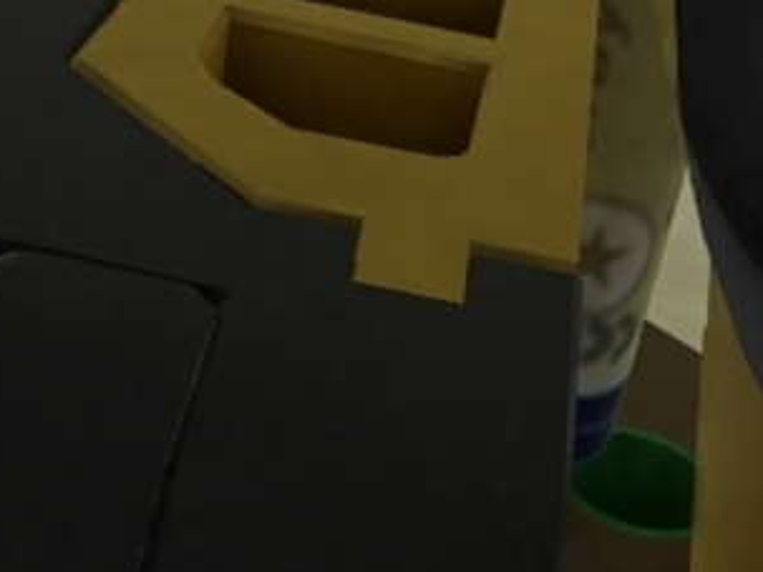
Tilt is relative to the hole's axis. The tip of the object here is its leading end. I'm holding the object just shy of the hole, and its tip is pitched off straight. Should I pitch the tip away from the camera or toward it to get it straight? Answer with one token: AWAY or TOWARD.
TOWARD
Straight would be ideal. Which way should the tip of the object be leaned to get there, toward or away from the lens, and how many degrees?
Toward the lens, 8°
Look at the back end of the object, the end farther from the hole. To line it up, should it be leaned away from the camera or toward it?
Away
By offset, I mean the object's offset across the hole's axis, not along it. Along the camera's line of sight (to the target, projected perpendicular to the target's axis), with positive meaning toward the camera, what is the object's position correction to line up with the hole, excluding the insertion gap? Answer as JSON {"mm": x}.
{"mm": -3}
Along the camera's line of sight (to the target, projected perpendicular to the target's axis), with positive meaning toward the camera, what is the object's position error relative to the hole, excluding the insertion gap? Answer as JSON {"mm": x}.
{"mm": 3}
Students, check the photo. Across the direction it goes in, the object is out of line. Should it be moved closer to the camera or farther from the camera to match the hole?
Farther
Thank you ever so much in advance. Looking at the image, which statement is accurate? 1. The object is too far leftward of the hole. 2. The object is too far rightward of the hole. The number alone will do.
1
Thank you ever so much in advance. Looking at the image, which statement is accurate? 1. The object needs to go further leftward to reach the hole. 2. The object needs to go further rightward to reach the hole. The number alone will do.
2
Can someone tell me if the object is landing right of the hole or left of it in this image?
It's landing left of it.
